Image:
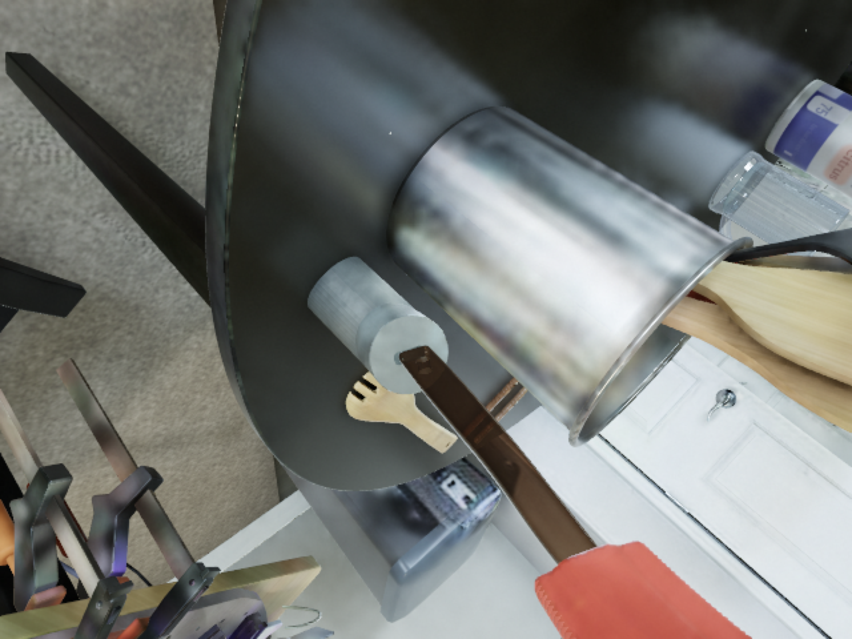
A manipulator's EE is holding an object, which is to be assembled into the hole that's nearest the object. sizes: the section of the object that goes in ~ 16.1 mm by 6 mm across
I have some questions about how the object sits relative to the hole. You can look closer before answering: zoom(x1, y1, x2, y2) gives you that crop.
zoom(350, 280, 490, 420)
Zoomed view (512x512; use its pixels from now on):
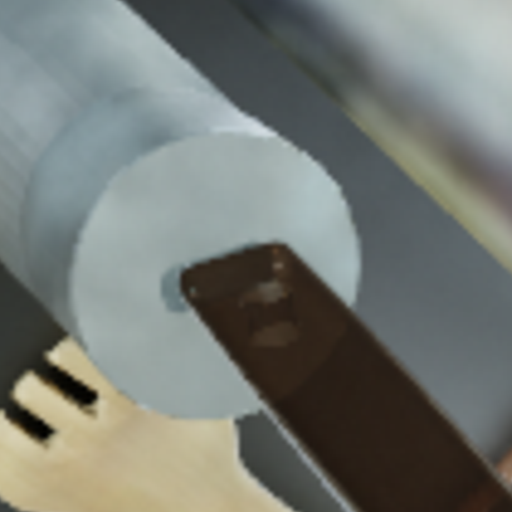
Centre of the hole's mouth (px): (218, 277)
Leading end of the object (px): (231, 268)
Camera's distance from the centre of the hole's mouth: 32.1 cm
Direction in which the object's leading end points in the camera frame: [-0.27, -0.25, 0.93]
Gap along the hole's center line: 11.6 mm
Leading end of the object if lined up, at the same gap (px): (243, 299)
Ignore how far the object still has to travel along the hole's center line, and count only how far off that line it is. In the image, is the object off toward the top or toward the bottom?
Top
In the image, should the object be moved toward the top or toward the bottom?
Bottom
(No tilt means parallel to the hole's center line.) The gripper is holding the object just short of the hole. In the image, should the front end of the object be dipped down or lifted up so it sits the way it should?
down
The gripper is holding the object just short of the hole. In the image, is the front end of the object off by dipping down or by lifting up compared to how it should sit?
up
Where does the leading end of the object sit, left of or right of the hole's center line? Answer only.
Left
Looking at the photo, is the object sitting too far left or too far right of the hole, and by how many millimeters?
Too far left, 1.6 mm
